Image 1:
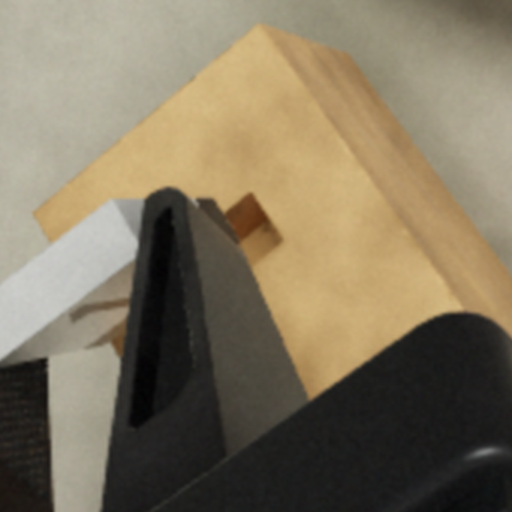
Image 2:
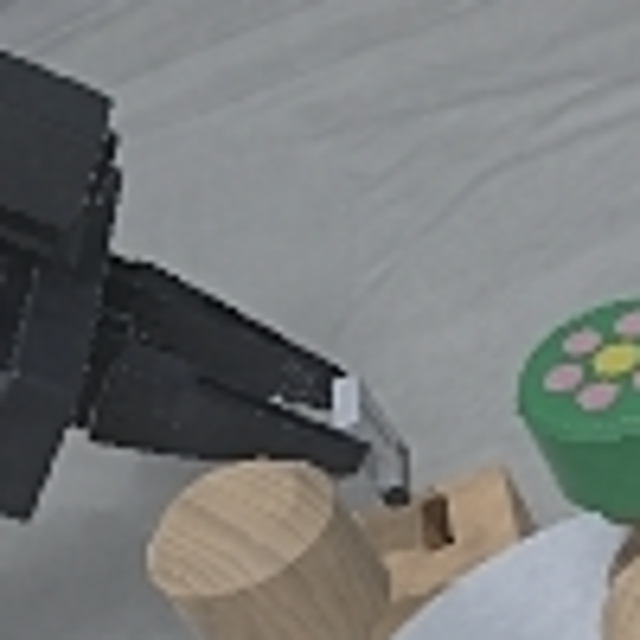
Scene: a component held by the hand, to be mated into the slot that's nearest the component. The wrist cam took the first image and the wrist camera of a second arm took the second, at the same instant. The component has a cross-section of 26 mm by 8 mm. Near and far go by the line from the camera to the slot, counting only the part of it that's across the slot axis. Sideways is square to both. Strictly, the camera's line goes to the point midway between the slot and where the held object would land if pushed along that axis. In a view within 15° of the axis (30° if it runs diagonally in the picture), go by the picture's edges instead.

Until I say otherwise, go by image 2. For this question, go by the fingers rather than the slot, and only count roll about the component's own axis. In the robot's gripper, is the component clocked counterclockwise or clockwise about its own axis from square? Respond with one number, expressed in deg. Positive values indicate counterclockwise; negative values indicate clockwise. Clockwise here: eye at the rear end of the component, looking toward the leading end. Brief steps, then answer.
Across its leading end, its midline runs from (390, 487) to (412, 478)
Square in the fingers, that would run from (390, 487) to (412, 478)
So it's rolled about 0°
=> 0

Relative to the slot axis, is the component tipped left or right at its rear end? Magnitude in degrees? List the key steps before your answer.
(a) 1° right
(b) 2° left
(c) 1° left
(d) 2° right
Leading end at (401, 482)
30 mm back along its center line: (353, 413)
If it were straight, that would be at (358, 412)
The difference has a component of 4.5 px left
At about 3.38 px/mm, that's 4.5 / 3.38 = 1.3 mm
Its rear end leans asin(1.3 / 30) = 2° that way, so its leading end points right
=> b

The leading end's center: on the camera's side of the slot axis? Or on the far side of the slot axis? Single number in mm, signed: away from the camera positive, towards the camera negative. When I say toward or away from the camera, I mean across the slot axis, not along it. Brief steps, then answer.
Image 2: leading end at (401, 482), slot at (436, 523)
Image 1: leading end at (163, 270), slot at (202, 268)
Let g be the gap along the axis, d the offset away from image 2's camera, and s the offset to the right in image 2
s ≈ -2.8 mm
In image 2 it looks 16.2 mm out along the axis: 0.8 g + 0.6 d = 16.2
In image 1 it looks 0.2 mm across the axis (down is positive): 0.75 d - 0.66 s = 0.2
Solving: g = 21.9 mm, d = -2.2 mm
=> -2.2

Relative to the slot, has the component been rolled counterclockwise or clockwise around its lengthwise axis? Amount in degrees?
clockwise, 2°
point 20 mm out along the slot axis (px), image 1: (146, 269)
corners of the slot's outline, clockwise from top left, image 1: (122, 295), (251, 190), (284, 240), (153, 345)
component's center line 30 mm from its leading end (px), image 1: (67, 282)
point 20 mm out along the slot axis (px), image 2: (410, 479)
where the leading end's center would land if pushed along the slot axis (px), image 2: (430, 530)
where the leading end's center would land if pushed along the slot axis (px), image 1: (223, 269)
